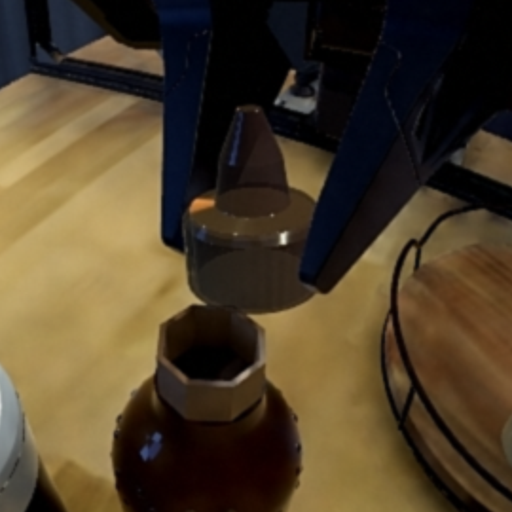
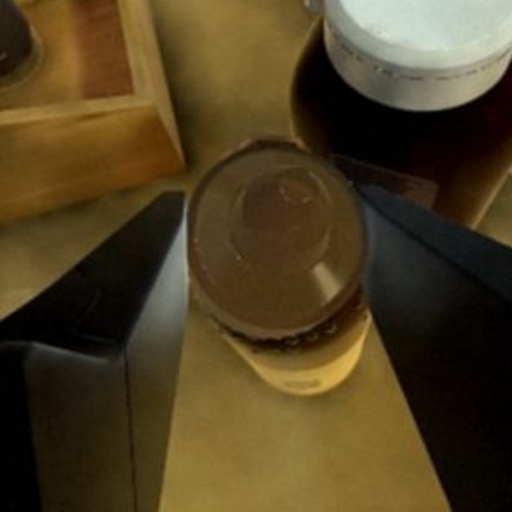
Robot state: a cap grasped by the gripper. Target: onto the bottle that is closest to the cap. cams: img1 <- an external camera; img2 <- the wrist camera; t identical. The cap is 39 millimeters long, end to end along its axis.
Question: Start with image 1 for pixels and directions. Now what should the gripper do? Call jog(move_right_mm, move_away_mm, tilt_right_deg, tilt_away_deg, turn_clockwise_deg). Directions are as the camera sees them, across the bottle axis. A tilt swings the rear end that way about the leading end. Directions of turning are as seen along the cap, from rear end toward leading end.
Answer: jog(-8.5, -14.3, 6, -11, 0)
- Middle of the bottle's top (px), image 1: (211, 342)
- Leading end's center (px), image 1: (255, 276)
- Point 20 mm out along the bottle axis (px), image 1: (214, 274)
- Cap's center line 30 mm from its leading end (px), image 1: (250, 149)
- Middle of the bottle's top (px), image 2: (268, 184)
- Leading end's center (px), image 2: (268, 250)
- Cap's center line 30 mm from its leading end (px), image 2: (289, 204)
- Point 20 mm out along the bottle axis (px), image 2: (258, 139)
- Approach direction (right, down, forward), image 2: [0.14, 0.53, 0.84]
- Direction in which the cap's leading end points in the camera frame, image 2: [-0.05, 0.44, 0.90]
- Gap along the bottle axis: 7 mm
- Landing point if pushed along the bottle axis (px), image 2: (271, 262)
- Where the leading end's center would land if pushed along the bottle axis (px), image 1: (252, 300)
